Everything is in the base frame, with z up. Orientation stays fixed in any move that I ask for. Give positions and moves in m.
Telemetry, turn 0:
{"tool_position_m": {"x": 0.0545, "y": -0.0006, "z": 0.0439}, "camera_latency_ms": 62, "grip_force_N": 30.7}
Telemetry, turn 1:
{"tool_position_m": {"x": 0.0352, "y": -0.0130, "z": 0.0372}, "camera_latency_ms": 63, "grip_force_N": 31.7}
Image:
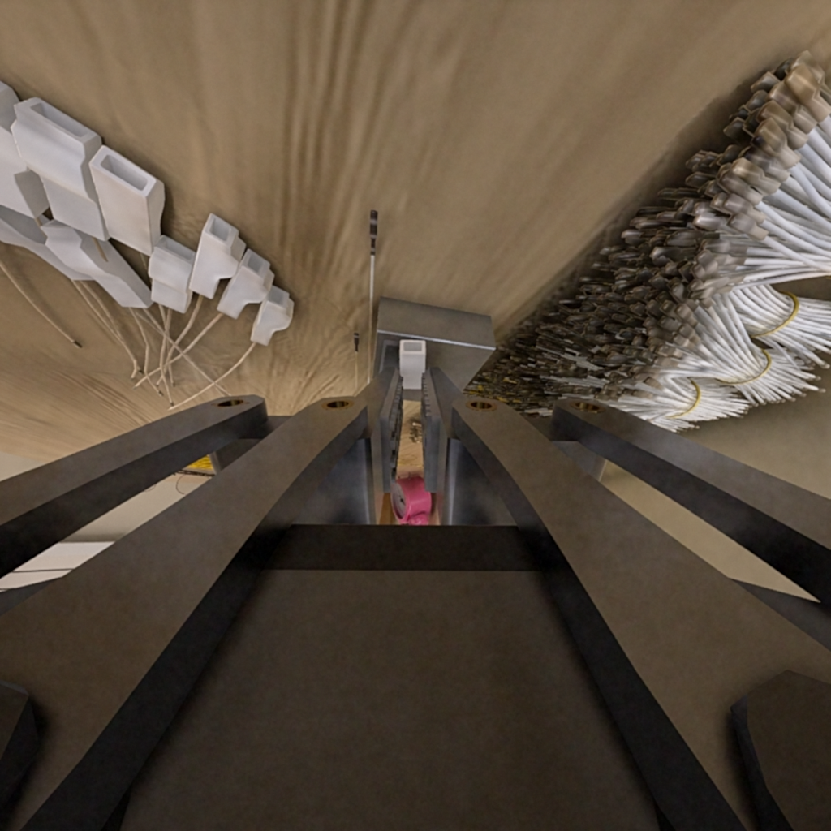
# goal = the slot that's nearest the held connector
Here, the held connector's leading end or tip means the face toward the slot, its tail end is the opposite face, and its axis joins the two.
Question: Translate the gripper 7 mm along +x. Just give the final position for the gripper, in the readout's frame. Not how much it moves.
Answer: {"x": 0.0422, "y": -0.0130, "z": 0.0372}
